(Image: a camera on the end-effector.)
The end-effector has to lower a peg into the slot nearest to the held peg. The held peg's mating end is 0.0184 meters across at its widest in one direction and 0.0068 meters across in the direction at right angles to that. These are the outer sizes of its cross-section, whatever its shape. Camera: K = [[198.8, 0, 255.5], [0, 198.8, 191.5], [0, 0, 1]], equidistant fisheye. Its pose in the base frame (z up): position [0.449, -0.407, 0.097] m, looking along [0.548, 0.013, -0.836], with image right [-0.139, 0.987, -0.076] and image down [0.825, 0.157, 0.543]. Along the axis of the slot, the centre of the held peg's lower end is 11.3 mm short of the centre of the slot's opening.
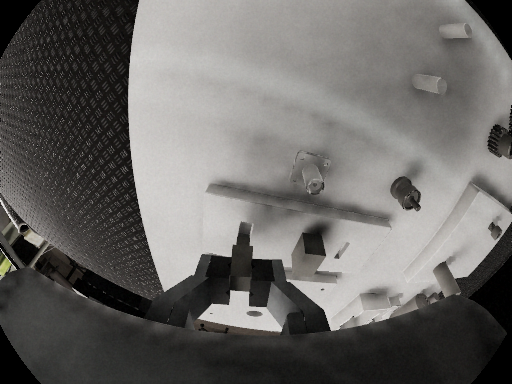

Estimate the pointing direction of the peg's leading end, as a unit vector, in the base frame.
[0.25, -0.05, -0.97]
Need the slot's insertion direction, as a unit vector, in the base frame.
[0.00, 0.00, -1.00]
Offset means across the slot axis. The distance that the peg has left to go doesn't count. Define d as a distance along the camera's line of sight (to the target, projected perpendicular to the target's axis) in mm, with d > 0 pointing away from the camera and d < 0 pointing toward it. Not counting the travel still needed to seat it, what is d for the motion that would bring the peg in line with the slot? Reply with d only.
-1.7
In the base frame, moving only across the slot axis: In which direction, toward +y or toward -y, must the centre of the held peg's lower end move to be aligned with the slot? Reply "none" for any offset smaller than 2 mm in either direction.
none
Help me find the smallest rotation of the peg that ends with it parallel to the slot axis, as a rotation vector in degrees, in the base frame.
[3, 14, 0]
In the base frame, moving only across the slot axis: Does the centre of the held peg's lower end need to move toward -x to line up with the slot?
Yes
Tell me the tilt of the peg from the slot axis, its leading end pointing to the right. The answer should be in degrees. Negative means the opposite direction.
-3
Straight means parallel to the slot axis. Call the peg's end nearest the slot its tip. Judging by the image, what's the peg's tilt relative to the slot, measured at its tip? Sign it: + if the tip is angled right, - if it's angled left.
-3°
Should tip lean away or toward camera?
toward
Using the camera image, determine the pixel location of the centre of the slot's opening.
(244, 234)
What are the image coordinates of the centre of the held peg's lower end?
(242, 251)
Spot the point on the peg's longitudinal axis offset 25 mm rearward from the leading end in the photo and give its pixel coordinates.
(240, 283)
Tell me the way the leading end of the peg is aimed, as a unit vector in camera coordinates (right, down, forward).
[-0.01, -0.33, 0.94]
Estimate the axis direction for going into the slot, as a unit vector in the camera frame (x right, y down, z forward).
[0.08, -0.54, 0.84]
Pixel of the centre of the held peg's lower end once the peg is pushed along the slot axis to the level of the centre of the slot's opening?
(245, 236)
